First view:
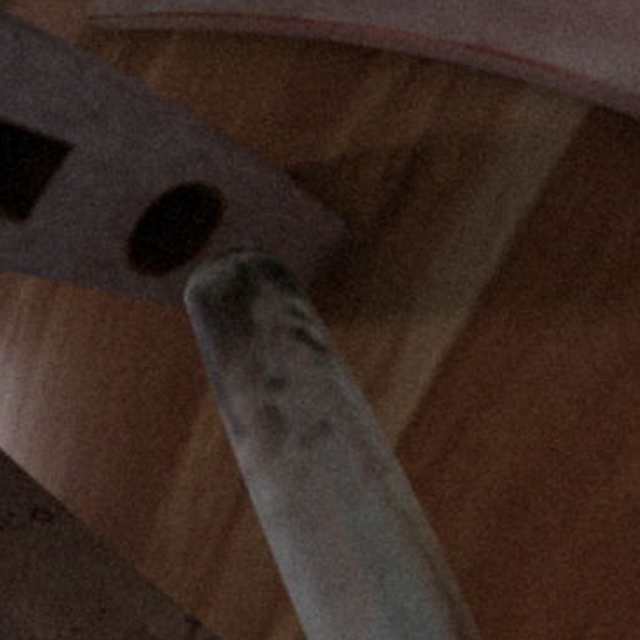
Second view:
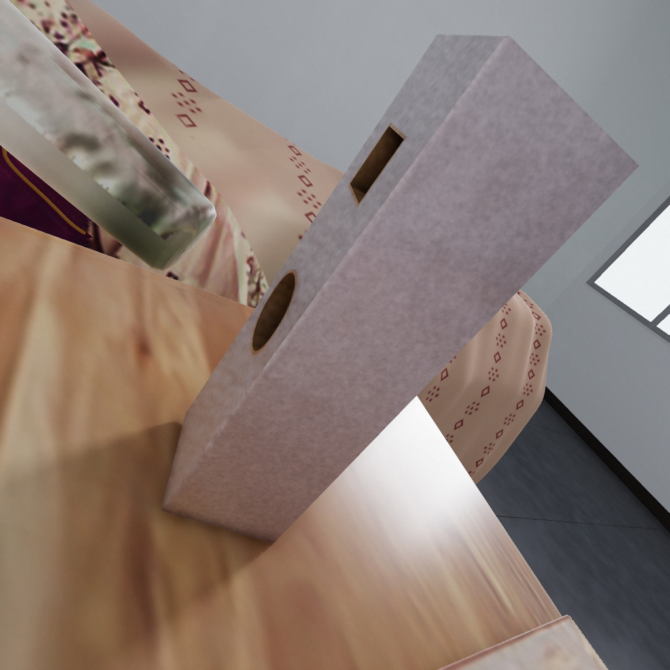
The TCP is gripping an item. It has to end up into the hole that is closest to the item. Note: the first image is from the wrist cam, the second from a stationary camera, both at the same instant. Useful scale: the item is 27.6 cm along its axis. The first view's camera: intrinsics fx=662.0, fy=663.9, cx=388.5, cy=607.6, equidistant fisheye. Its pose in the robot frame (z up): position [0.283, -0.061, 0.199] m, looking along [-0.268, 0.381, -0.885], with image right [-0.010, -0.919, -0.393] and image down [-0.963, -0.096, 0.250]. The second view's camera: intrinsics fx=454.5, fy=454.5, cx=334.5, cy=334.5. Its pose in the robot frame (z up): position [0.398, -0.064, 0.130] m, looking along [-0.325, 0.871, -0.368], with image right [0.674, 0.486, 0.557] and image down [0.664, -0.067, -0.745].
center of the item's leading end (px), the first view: (233, 274)
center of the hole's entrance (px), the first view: (176, 230)
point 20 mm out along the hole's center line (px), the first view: (220, 274)
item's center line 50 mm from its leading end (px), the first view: (318, 466)
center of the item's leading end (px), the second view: (192, 244)
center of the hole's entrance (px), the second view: (272, 311)
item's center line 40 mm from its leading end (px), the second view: (63, 128)
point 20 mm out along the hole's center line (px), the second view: (212, 280)
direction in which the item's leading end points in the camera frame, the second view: [0.71, 0.66, 0.25]
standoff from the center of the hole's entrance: 29.6 mm
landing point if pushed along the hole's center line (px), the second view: (288, 296)
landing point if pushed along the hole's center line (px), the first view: (163, 206)

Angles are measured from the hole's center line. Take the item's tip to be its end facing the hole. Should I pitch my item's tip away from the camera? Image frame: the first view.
No.

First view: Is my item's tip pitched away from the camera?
Yes.

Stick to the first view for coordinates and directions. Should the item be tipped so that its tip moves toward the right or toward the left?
Its tip should move toward the left.

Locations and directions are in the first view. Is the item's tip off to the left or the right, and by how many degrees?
The right, 15.5°

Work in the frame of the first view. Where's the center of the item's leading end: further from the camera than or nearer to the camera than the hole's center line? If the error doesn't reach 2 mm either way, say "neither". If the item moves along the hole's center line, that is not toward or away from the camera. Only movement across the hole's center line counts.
nearer

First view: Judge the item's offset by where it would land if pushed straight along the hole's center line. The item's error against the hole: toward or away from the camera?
Toward

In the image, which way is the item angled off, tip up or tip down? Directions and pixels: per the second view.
Tip down

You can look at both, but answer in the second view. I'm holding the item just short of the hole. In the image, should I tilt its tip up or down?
Up

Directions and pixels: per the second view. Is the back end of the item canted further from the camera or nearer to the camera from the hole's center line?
further

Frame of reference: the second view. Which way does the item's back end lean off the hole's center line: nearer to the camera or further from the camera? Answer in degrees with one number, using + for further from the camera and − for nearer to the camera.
7.5

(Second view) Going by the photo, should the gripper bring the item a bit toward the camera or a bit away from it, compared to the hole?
A bit away from the camera, 8.0 mm.
